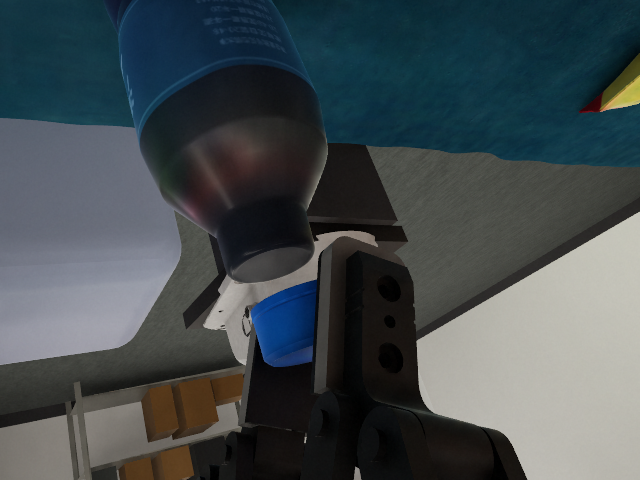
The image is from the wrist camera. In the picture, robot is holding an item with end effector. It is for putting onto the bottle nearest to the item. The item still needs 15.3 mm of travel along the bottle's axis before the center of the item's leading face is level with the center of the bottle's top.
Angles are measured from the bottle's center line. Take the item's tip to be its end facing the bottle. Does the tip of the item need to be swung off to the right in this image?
No.
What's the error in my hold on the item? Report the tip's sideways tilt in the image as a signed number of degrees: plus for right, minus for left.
2°
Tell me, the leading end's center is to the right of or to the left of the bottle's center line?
Right
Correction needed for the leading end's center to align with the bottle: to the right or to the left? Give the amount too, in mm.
8 mm left
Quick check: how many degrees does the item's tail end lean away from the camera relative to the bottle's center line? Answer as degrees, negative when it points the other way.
4
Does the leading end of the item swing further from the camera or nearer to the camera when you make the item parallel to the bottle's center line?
Further
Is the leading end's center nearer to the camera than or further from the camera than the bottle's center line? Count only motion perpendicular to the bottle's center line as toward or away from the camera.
Nearer
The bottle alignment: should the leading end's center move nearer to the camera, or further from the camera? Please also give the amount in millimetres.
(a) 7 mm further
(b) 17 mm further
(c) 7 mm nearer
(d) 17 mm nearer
a
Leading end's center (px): [312, 297]
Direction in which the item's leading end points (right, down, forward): [-0.27, -0.90, 0.34]
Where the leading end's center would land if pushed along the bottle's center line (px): [296, 248]
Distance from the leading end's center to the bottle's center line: 11 mm
